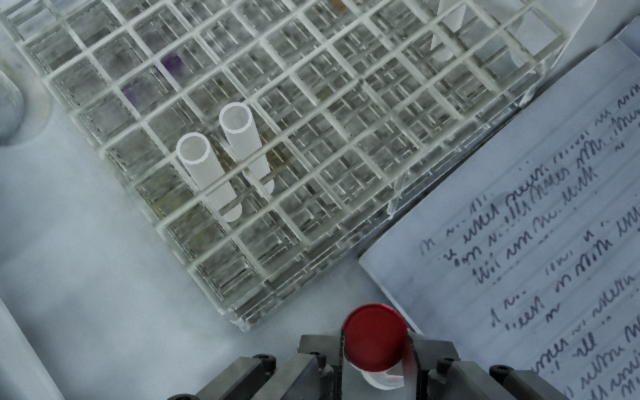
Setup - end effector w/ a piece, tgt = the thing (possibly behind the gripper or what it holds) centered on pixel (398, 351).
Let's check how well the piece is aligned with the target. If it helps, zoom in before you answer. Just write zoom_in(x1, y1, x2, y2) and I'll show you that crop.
zoom_in(310, 250, 460, 400)
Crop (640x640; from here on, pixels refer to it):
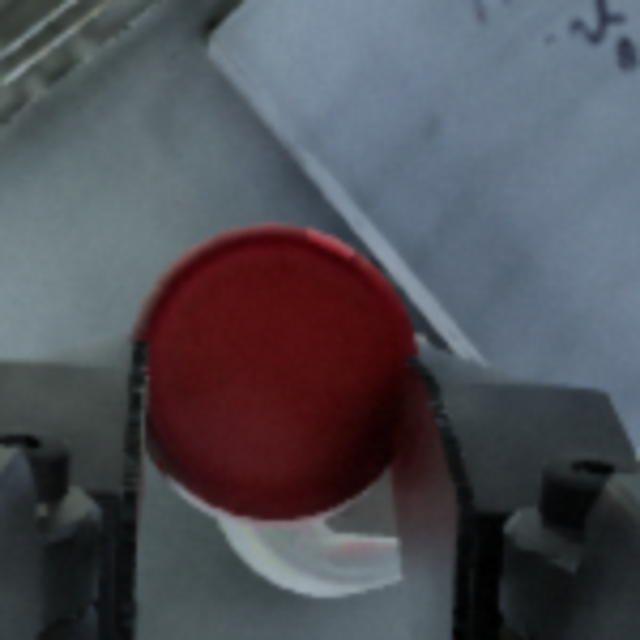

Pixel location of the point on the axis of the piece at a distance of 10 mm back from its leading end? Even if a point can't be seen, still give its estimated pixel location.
(272,373)

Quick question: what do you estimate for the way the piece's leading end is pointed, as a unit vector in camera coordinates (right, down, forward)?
[0.05, 0.30, 0.95]

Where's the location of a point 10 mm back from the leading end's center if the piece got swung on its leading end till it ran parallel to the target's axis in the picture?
(277,373)

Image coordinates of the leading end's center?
(268,385)

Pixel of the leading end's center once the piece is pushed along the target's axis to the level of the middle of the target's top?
(264,391)

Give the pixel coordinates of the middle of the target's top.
(378,432)

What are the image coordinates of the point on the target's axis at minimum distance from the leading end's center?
(384,427)

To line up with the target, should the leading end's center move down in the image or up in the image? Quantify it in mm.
3 mm down

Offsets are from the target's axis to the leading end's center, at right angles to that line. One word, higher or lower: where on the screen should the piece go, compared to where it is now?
lower
